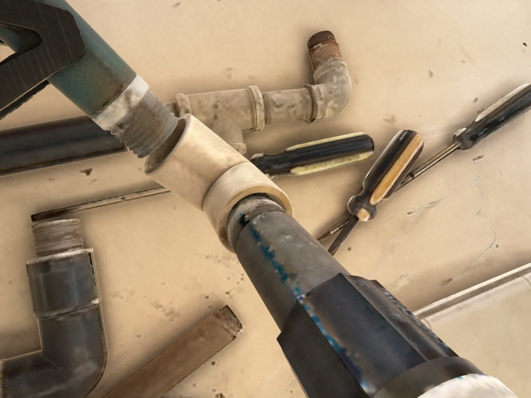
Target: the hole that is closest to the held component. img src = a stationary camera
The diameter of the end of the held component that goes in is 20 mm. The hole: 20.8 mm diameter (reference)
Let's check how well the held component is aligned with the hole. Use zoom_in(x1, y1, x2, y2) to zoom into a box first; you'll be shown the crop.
zoom_in(10, 0, 220, 210)
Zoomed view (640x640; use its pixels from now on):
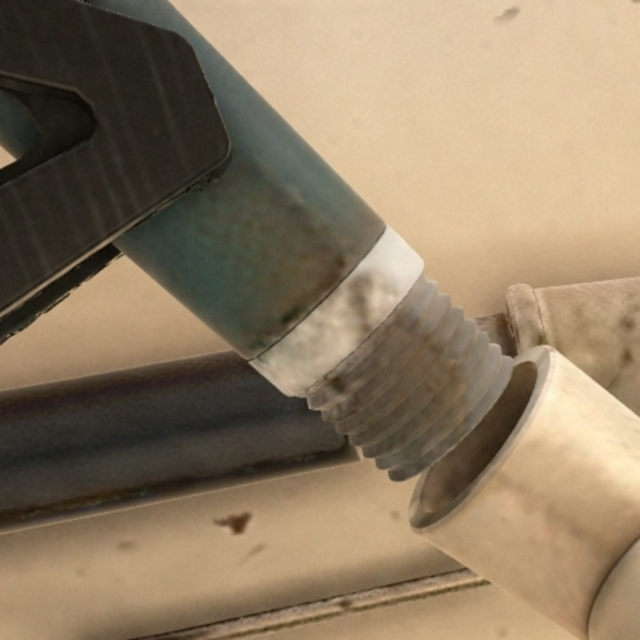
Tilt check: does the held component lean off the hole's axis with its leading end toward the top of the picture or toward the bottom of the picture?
Down
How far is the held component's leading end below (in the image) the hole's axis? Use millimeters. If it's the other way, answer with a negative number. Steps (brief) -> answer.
Leading end at [452, 419], hole at [477, 435]
Gap along the axis ≈ 3.4 mm
Pushed straight in, it lands at [476, 437]
Its miss has a component of 2.0 px toward the bottom of the picture
Scale that way ≈ 8.44 px/mm
Offset = 2.0 / 8.44 = 0.2 mm
=> 0.2
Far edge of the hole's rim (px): [459, 422]
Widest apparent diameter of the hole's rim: 178 px
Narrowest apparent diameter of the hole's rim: 48 px
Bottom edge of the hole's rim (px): [423, 507]
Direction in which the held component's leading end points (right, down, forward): [0.60, 0.62, 0.51]
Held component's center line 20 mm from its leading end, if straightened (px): [300, 309]
